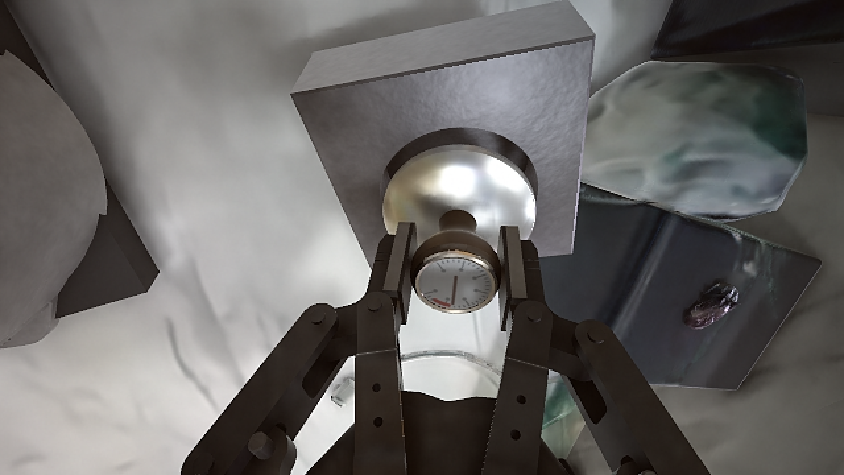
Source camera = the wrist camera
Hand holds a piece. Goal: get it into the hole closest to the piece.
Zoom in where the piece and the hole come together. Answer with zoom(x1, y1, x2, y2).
zoom(260, 0, 590, 330)
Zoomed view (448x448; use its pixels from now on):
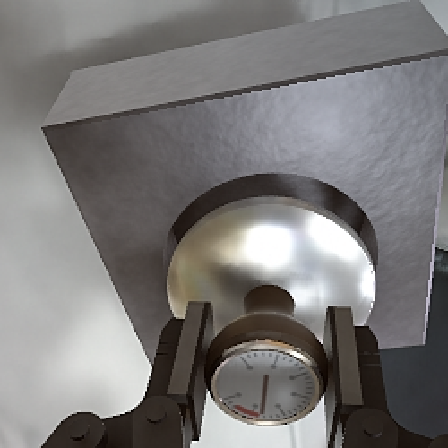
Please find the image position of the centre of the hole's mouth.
(269,268)
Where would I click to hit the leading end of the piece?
(269,291)
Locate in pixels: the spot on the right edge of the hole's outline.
(377,261)
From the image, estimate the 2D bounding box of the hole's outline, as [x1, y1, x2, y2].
[163, 172, 378, 339]
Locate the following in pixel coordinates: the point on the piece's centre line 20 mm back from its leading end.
(267,326)
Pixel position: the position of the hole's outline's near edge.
(264,173)
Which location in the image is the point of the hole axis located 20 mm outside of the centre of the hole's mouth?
(271,307)
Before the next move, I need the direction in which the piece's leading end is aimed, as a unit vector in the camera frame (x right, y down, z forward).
[0.10, -0.62, 0.78]
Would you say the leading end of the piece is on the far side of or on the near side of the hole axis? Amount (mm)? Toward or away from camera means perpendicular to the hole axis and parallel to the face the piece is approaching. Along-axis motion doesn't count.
4 mm to the far side
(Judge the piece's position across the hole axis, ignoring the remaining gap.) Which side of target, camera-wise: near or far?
Far.
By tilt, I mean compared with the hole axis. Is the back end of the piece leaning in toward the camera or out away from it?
toward
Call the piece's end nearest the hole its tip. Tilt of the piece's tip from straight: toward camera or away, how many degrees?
Away, 8°
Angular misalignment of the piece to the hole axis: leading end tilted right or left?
right
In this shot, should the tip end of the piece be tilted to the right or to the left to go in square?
It should be tilted to the left.
